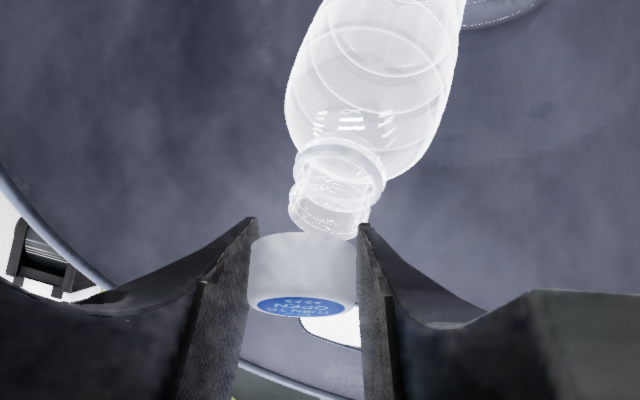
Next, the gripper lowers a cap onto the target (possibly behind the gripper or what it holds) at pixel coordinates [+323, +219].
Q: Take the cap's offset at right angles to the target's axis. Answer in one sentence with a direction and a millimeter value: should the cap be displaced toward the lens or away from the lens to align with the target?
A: It should be displaced 5 mm away from the lens.
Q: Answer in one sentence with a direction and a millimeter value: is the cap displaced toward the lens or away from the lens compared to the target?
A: It is displaced 5 mm toward the lens.
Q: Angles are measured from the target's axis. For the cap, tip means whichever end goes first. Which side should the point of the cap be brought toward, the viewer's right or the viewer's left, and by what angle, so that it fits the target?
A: The viewer's right, 16°
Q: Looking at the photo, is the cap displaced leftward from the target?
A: Yes
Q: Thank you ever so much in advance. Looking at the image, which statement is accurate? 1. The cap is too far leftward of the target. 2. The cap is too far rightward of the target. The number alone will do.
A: 1
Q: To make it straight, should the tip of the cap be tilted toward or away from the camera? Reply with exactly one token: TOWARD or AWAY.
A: AWAY
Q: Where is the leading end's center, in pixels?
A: (303, 251)
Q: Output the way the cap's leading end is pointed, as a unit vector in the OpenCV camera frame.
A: [0.03, -0.90, 0.44]
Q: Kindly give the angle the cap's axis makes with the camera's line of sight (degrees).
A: 71°
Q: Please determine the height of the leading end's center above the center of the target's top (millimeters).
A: 16 mm
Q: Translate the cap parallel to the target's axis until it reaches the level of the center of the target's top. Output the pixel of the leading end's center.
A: (318, 208)
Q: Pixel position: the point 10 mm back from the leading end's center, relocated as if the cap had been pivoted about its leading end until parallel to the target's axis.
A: (293, 281)
